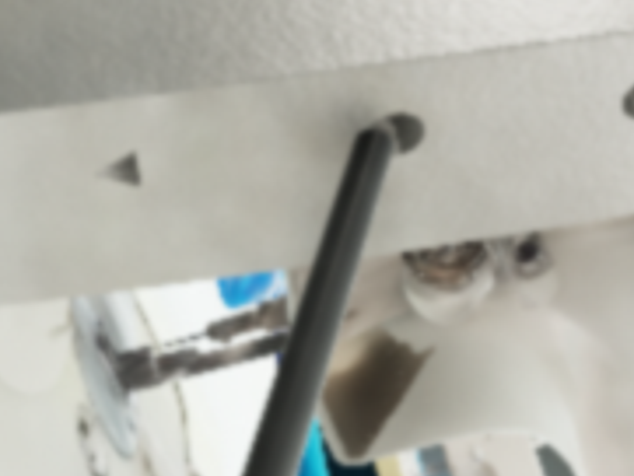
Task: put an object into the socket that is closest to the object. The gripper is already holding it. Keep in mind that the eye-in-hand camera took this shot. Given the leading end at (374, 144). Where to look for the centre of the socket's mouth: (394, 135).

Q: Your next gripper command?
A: Tilt the object's rear end 21 degrees right and 11 degrees farther from the camera, pivoting on its leading end. Move the object 3.9 mm right and 1.6 mm farther from the camera. Then push it straight in.
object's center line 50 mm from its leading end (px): (304, 362)
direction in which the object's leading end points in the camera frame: [0.16, -0.56, 0.81]
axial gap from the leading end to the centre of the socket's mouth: 2.3 mm
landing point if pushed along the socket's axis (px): (371, 135)
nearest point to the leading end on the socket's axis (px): (397, 144)
